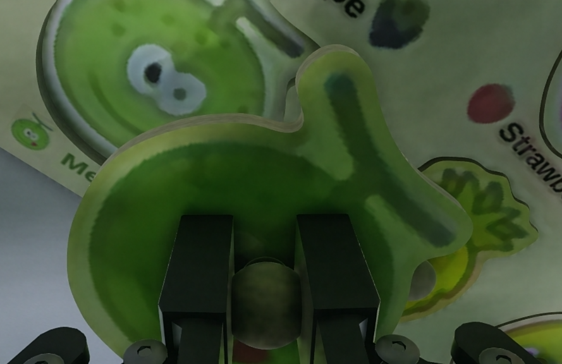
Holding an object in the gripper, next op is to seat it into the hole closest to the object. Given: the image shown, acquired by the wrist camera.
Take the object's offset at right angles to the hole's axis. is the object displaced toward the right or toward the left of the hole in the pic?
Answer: toward the right

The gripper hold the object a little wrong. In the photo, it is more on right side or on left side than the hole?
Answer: Right side

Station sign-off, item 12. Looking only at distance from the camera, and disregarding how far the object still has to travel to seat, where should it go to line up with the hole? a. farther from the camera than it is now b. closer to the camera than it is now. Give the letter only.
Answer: b

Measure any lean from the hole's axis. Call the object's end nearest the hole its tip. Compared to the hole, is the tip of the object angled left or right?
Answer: Left.

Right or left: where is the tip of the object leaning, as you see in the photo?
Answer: left

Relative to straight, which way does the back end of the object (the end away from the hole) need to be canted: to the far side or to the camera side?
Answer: Far side

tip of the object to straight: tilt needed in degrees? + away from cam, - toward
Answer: -13°
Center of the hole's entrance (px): (177, 78)
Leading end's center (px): (265, 242)
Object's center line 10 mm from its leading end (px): (267, 281)
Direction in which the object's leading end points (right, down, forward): [0.00, -0.45, 0.89]
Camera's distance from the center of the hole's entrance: 11.5 cm
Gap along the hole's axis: 41.2 mm
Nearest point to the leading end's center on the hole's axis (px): (131, 208)
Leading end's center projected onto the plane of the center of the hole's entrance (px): (273, 105)
